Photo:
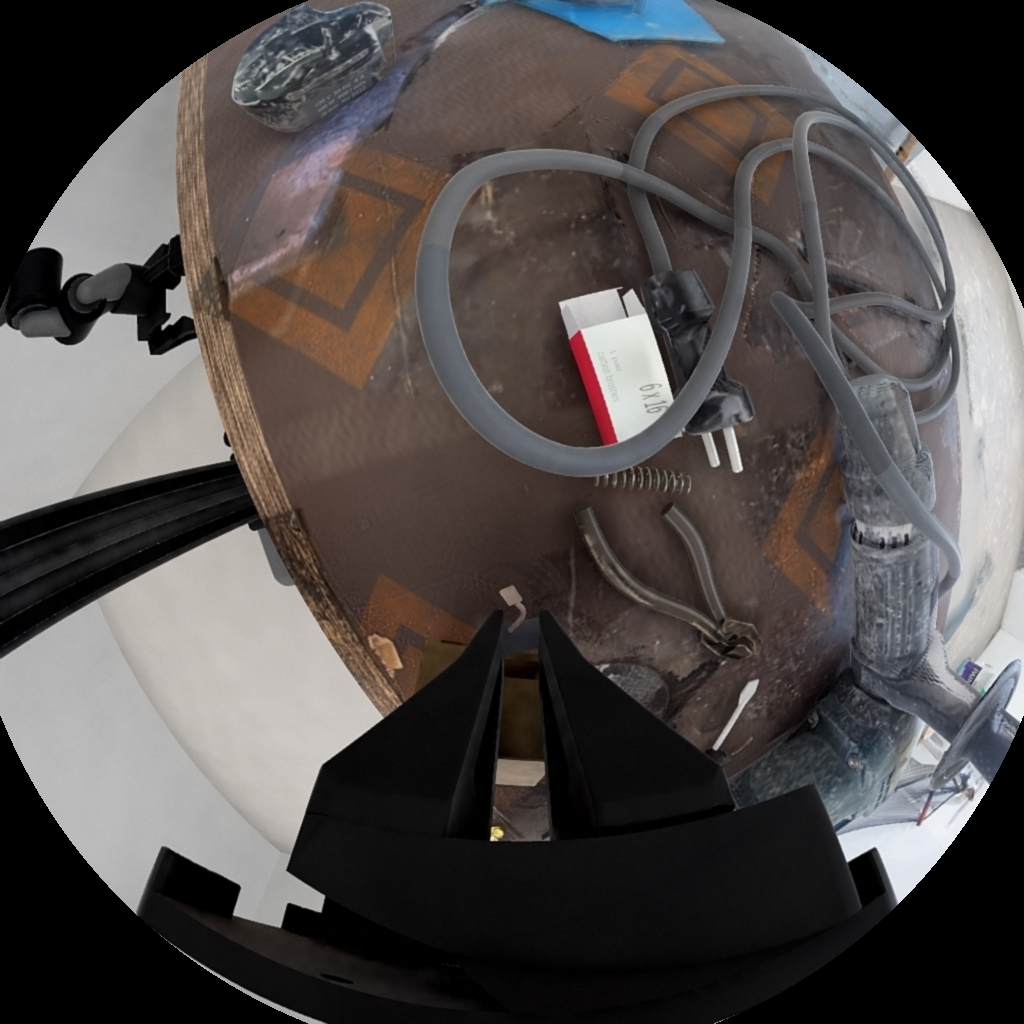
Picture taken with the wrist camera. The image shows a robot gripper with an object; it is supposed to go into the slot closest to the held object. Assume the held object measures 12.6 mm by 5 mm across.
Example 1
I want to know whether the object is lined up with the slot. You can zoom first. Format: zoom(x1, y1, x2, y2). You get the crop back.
zoom(440, 570, 590, 720)
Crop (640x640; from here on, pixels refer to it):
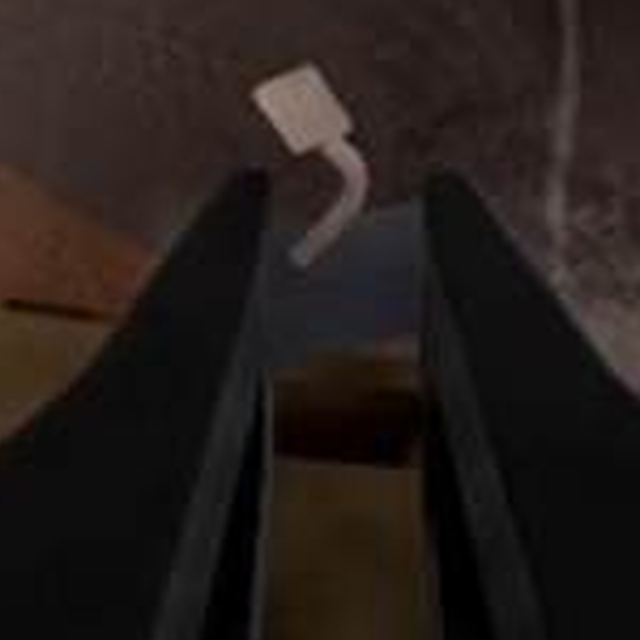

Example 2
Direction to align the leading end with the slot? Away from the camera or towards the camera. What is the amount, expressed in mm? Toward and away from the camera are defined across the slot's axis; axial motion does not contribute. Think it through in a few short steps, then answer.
Leading end at (346, 321), slot at (339, 422)
Gap along the axis ≈ 15.2 mm
Pushed straight in, it lands at (317, 423)
Its miss has a component of 6.7 px towards the camera
Scale that way ≈ 10.4 px/mm
Offset = 6.7 / 10.4 = 0.6 mm
So: Away, 0.6 mm

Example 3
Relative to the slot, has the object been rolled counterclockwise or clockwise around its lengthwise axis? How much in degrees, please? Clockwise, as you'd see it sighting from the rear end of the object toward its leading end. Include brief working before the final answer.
Across its leading end, its midline runs from (263, 336) to (428, 304)
Matched to the slot, that would run from (261, 320) to (431, 321)
So it's rolled about 14° counterclockwise
So: Counterclockwise, 14 degrees

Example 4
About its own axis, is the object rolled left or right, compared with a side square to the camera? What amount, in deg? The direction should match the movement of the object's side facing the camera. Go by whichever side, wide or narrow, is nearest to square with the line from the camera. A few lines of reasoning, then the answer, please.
Across its leading end, its midline runs from (263, 336) to (428, 304)
Square to the camera, that would run from (261, 325) to (430, 316)
So it's rolled about 10° right
So: Right, 10 degrees

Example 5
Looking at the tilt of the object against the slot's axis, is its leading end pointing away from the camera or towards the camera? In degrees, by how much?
Away, 6 degrees

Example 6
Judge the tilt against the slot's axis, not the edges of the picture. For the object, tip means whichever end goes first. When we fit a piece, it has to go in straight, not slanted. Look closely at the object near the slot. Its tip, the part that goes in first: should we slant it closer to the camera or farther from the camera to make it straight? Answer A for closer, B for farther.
A

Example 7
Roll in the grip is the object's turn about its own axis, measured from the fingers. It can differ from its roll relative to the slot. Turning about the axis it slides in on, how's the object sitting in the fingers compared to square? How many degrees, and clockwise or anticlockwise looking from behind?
12 degrees anticlockwise

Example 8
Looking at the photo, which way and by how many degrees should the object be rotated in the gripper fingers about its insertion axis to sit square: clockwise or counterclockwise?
clockwise, 12°

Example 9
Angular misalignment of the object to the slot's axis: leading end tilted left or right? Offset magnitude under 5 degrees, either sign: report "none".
Right

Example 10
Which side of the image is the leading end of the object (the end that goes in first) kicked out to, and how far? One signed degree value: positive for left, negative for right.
-9°
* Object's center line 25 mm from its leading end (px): (336, 113)
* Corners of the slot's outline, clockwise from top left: (248, 374), (431, 392), (432, 470), (242, 453)
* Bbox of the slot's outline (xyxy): [242, 374, 432, 470]
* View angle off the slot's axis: 32 degrees
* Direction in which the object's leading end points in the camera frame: [0.04, 0.78, 0.63]
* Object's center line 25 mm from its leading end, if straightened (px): (407, 97)
